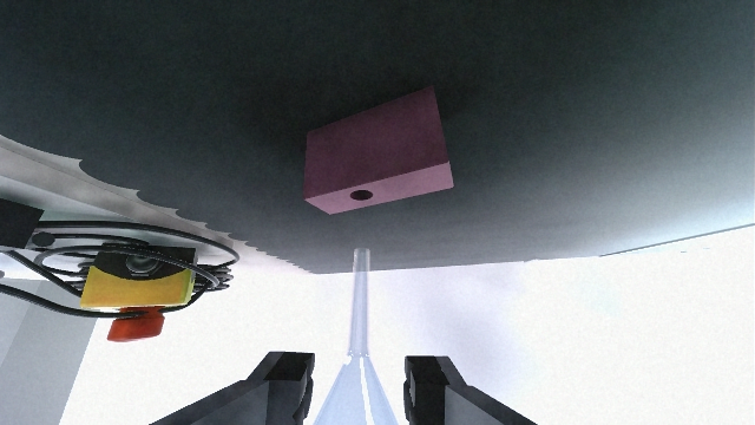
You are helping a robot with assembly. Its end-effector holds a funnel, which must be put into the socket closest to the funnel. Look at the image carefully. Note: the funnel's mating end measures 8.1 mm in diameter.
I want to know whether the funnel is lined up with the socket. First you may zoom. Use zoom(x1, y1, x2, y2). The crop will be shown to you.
zoom(270, 130, 480, 340)
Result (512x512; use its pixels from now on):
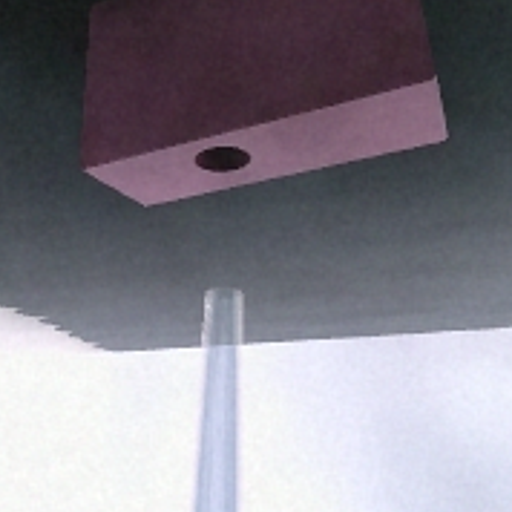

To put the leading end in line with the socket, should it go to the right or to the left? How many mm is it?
0.6 mm right

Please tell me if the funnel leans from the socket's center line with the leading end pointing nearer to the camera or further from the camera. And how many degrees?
9.7° further

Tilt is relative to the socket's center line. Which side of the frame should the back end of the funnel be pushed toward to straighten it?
Right

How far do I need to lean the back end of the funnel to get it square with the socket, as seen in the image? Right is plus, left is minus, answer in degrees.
3.7°
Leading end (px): [224, 292]
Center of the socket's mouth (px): [222, 159]
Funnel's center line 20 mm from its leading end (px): [219, 418]
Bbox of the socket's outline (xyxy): [194, 146, 251, 171]
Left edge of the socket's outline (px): [194, 160]
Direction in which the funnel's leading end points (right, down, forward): [0.00, -0.85, 0.53]
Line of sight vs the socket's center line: 63.7°
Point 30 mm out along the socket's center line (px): [229, 326]
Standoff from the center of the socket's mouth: 24.2 mm
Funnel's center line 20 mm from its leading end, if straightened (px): [228, 420]
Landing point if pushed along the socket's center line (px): [219, 163]
